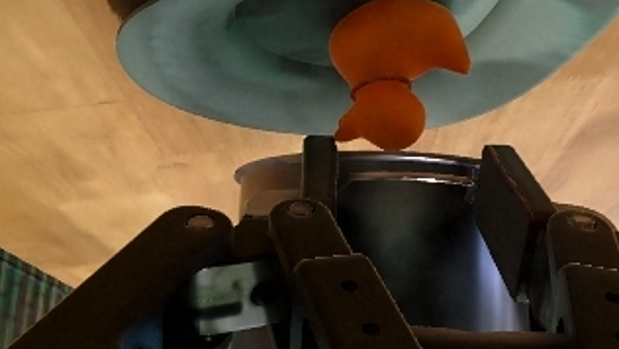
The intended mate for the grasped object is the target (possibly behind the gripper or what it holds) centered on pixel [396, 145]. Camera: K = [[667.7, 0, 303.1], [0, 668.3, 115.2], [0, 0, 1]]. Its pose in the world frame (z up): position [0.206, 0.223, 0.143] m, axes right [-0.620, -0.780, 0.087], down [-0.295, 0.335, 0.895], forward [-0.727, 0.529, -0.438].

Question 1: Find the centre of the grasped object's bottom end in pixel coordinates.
(379, 180)
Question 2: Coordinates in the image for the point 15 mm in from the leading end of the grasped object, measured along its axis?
(378, 226)
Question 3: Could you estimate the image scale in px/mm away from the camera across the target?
1.1
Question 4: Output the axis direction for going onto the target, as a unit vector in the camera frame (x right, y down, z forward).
[-0.09, -0.89, 0.44]
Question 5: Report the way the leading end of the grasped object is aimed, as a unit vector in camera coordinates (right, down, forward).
[0.04, -0.96, 0.27]
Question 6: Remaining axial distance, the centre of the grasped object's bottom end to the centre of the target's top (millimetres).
12.4 mm
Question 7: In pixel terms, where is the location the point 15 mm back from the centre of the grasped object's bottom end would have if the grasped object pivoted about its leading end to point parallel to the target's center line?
(385, 224)
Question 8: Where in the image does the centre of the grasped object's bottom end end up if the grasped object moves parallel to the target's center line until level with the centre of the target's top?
(374, 146)
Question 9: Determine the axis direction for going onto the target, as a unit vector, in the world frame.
[0.00, 0.00, -1.00]
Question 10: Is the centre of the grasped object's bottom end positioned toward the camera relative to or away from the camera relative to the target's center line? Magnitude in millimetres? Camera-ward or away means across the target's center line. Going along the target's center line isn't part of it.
2.3 mm toward
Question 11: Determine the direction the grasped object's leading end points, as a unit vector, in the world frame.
[0.07, -0.21, -0.97]
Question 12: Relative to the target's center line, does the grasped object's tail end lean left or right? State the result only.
left
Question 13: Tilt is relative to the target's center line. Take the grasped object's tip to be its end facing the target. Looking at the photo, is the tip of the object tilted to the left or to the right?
To the right.
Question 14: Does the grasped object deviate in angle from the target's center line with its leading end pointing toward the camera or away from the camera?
toward
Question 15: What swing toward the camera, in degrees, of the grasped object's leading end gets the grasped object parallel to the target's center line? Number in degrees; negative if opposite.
-9
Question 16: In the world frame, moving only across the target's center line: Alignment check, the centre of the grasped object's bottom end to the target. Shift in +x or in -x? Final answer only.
-x
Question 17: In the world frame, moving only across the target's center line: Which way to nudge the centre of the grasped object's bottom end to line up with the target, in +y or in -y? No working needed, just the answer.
-y
